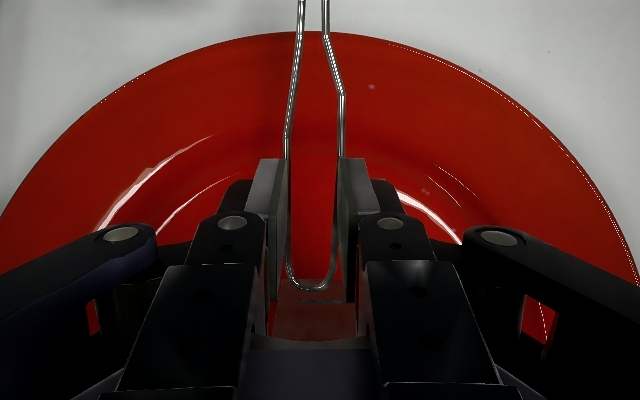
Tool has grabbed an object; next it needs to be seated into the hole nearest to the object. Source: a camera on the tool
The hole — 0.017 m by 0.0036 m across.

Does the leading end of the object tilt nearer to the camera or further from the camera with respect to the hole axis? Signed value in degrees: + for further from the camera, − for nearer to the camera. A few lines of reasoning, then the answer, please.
If it were straight, the object would be seen about 74° from end-on
It's seen about 64° from end-on
Its tail end leans 74 - 64 = 10° nearer to the camera, so its leading end points further from the camera
So: 10

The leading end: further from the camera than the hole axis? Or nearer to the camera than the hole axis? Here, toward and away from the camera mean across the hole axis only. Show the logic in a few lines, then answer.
Leading end at (308, 291), hole at (327, 301)
Gap along the axis ≈ 5.2 mm
Pushed straight in, it lands at (308, 308)
Its miss has a component of 7.8 px nearer to the camera
Scale that way ≈ 1.0 px/mm
Offset = 7.8 / 1.0 = 7.8 mm
So: nearer

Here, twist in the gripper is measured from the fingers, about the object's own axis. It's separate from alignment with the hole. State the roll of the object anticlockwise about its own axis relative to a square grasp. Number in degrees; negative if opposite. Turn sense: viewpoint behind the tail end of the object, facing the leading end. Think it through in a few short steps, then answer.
Across its leading end, its midline runs from (293, 289) to (324, 293)
Square in the fingers, that would run from (292, 291) to (325, 291)
So it's rolled about 15° clockwise
So: -15

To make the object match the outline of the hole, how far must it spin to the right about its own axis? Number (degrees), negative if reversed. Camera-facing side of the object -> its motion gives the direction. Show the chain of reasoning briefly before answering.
Across its leading end, its midline runs from (293, 289) to (324, 293)
Matched to the hole, that would run from (292, 291) to (325, 291)
So it's rolled about 16° to the left
So: 16

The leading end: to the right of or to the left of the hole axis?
left
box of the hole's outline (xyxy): [299, 299, 354, 303]
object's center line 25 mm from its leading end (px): (311, 208)
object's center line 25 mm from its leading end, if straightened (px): (310, 205)
